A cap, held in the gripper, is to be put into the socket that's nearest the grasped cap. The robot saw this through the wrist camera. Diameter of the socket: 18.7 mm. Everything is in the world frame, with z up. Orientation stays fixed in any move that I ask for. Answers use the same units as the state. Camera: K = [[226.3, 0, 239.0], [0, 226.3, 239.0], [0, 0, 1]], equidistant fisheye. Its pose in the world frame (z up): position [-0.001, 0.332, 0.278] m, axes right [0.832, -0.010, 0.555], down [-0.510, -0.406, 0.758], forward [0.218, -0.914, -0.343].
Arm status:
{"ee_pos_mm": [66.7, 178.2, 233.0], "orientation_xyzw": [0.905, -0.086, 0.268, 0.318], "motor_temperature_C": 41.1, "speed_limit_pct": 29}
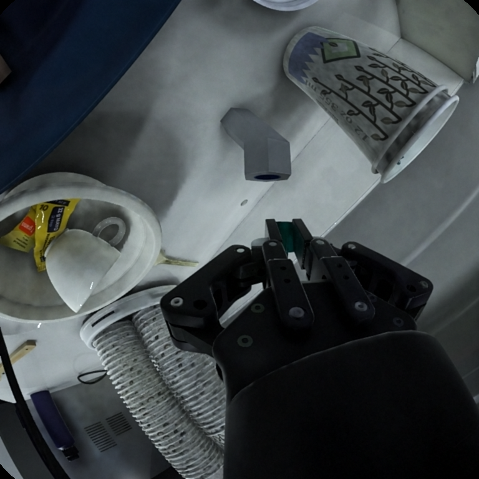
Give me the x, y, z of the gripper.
[66.7, 178.2, 233.0]
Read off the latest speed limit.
29%
